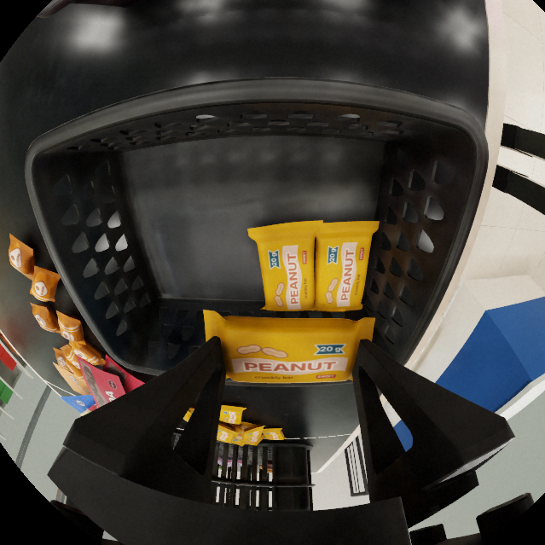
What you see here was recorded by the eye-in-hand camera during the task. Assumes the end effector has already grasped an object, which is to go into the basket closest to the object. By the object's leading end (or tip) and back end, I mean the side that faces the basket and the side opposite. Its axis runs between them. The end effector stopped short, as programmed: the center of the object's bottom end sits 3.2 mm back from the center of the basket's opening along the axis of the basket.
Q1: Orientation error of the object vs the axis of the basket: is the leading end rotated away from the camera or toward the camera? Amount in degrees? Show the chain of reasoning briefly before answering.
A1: Leading end at (289, 343)
10 mm back along its center line: (290, 359)
If it were straight, that would be at (290, 362)
The difference has a component of 2.1 px toward the camera
At about 1.27 px/mm, that's 2.1 / 1.27 = 1.7 mm
Its back end leans asin(1.7 / 10) = 10° that way, so its leading end points away from the camera
Final answer: Away, 10 deg
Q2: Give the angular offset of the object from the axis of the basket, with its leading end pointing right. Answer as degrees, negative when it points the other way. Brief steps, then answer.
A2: Leading end at (289, 343)
10 mm back along its center line: (290, 359)
If it were straight, that would be at (290, 362)
The difference has a component of 1.0 px left
At about 2.34 px/mm, that's 1.0 / 2.34 = 0.4 mm
Its back end leans asin(0.4 / 10) = 2° that way, so its leading end points right
Final answer: 2
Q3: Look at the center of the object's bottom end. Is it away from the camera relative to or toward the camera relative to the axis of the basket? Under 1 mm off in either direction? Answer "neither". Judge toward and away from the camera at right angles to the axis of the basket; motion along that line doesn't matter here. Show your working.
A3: Leading end at (289, 343), basket at (226, 299)
Gap along the axis ≈ 3.2 mm
Pushed straight in, it lands at (289, 338)
Its miss has a component of 32.3 px away from the camera
Scale that way ≈ 1.54 px/mm
Offset = 32.3 / 1.54 = 21.0 mm
Final answer: Away
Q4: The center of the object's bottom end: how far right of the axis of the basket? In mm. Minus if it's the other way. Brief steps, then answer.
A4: Leading end at (289, 343), basket at (226, 299)
Gap along the axis ≈ 3.2 mm
Pushed straight in, it lands at (289, 338)
Its miss has a component of 67.1 px right
Scale that way ≈ 2.33 px/mm
Offset = 67.1 / 2.33 = 28.8 mm
Final answer: 28.8
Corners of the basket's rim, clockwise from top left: (26, 158), (483, 134), (392, 374), (121, 364)
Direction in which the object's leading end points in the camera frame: [-0.01, -0.37, 0.93]
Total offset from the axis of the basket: 35.7 mm
